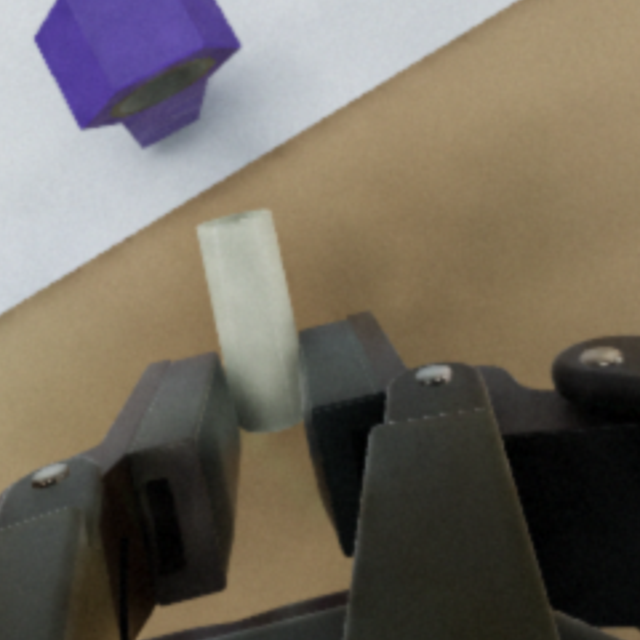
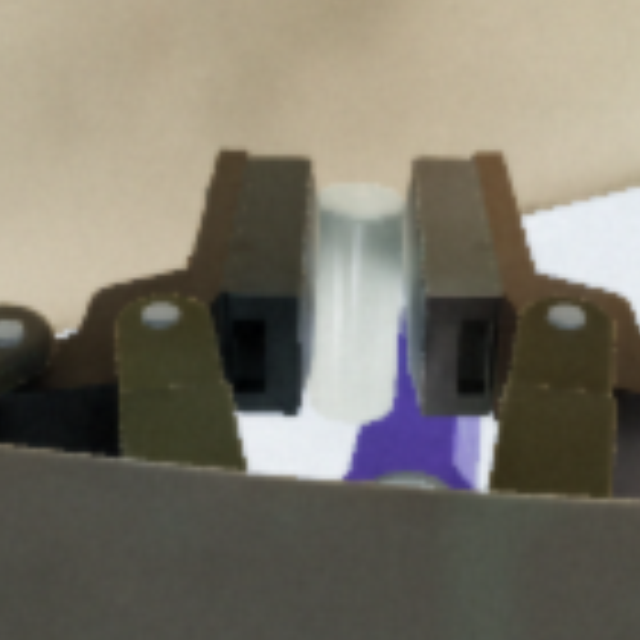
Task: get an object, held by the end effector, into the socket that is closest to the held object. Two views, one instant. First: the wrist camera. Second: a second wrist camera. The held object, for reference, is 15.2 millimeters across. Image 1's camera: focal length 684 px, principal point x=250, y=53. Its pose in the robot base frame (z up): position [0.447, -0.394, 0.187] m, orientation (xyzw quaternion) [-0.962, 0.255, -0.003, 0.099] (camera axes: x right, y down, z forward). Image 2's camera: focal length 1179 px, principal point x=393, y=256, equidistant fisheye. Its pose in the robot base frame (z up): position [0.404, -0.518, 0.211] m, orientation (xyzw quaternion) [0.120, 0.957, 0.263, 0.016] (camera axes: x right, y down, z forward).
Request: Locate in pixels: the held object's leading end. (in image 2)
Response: x=350, y=400

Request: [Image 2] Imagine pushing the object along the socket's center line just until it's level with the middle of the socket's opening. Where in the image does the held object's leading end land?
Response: x=391, y=522

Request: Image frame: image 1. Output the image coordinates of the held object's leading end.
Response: x=233, y=218

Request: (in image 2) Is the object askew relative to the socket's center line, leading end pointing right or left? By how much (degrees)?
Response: 18 degrees left

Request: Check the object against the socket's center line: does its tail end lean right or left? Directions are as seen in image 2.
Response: Right

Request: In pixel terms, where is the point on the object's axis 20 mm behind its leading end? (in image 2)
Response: x=355, y=300

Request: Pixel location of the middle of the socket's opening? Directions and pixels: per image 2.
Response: x=391, y=515

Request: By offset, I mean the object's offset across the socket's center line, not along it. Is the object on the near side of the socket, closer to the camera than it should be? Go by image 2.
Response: Yes

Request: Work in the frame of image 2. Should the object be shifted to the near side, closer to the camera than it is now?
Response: No

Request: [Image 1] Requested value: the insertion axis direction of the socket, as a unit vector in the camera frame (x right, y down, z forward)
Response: [-0.49, -0.85, 0.19]

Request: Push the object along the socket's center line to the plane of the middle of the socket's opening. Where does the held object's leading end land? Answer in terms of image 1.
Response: x=162, y=86

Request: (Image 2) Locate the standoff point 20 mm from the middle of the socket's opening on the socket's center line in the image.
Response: x=365, y=438

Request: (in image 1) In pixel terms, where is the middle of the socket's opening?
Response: x=163, y=88

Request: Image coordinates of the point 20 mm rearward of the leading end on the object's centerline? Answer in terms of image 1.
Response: x=254, y=319
